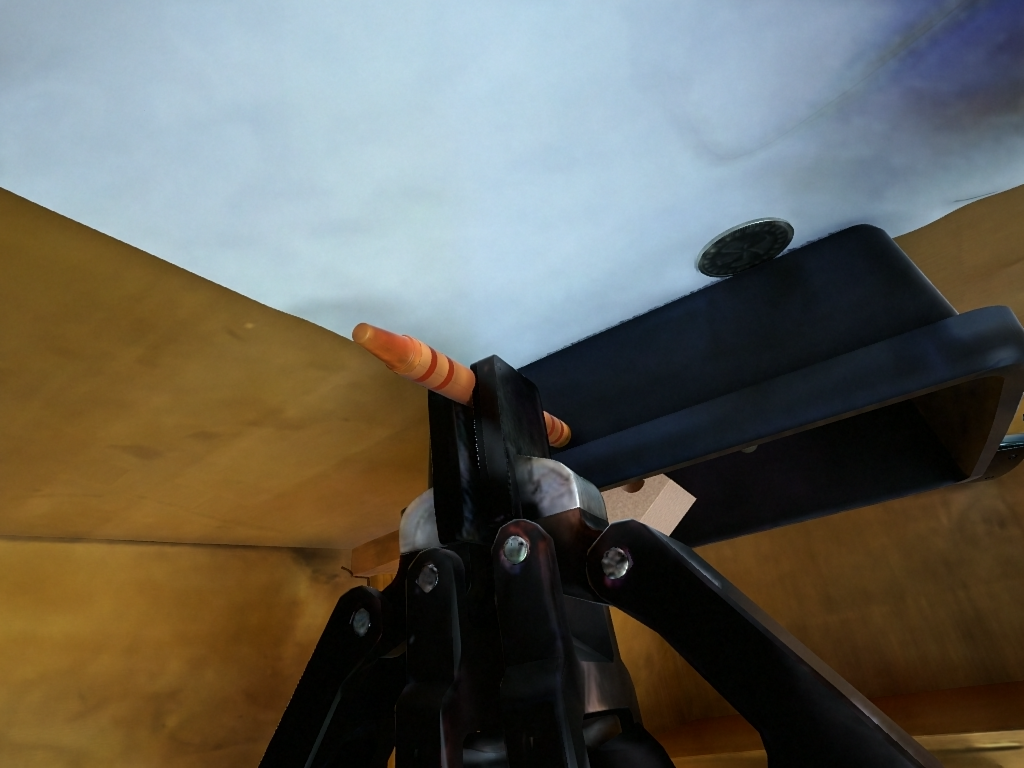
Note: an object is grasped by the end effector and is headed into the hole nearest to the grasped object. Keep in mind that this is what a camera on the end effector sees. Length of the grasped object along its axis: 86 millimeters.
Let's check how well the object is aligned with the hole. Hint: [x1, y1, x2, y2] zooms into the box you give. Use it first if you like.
[520, 390, 680, 550]
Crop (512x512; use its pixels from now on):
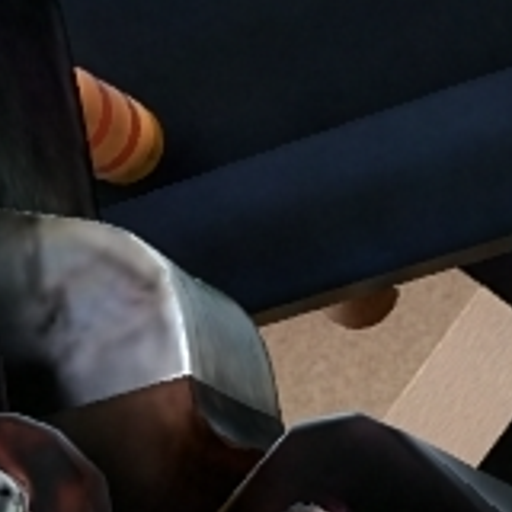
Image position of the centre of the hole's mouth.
(356, 286)
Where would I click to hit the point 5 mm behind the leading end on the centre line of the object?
(103, 132)
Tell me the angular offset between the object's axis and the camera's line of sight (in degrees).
27 degrees
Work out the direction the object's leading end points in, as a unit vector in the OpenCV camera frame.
[0.47, 0.28, 0.83]
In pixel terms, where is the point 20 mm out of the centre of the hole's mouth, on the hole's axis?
(302, 252)
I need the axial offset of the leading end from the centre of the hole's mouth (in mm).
65.3 mm
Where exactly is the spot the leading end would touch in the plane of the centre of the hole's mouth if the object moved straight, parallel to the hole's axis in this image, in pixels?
(343, 279)
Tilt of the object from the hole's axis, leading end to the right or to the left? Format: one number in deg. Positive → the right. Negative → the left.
1
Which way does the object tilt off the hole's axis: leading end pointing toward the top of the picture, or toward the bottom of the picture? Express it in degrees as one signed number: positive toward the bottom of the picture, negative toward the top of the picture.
-2
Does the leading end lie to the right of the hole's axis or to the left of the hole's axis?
Left
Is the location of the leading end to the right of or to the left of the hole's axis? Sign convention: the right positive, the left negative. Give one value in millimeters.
-1.5
